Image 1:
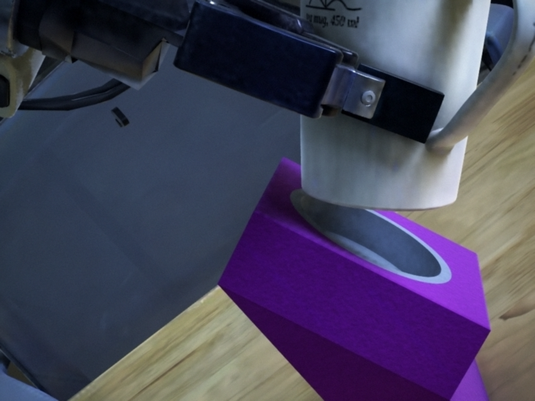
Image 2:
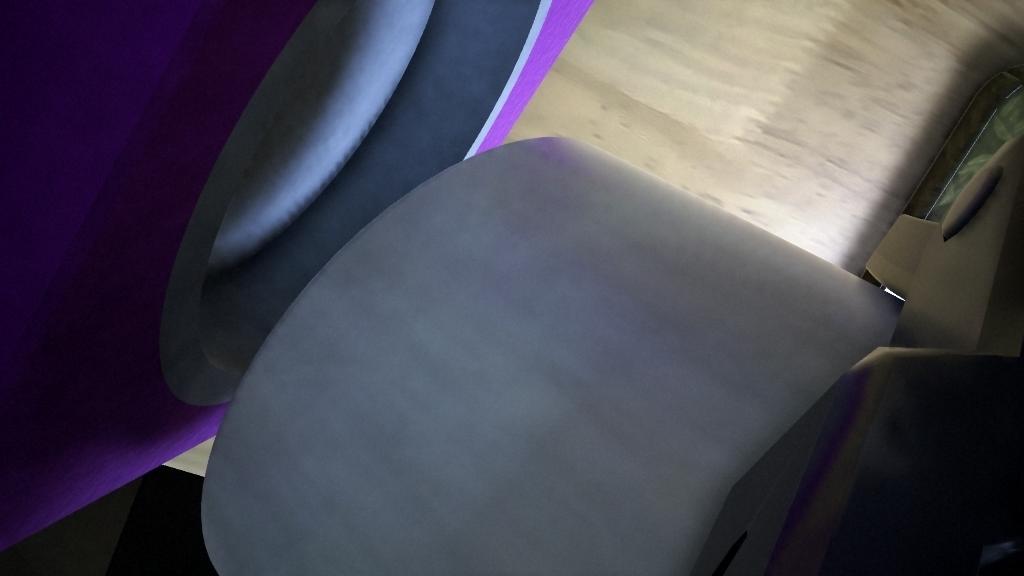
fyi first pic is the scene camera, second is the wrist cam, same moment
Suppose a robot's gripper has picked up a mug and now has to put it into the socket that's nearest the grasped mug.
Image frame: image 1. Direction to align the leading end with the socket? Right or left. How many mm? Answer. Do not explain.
right, 5.6 mm
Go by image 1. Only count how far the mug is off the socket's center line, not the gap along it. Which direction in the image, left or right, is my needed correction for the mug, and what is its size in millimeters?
Right, 5.6 mm
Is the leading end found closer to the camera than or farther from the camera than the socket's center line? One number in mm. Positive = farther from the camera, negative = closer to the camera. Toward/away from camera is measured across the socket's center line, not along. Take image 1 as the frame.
-20.0
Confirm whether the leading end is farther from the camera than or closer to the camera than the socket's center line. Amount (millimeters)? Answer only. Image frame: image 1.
closer, 20.0 mm
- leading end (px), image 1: (378, 194)
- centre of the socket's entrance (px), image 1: (371, 234)
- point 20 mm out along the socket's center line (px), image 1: (390, 197)
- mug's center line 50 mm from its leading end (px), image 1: (387, 81)
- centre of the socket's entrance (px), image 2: (397, 149)
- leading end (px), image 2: (445, 375)
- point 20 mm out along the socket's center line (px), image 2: (519, 233)
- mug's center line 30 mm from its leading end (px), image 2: (625, 536)
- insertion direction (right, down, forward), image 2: [-0.82, -0.57, 0.08]
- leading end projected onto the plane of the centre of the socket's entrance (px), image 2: (301, 271)
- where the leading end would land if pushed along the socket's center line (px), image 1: (354, 238)
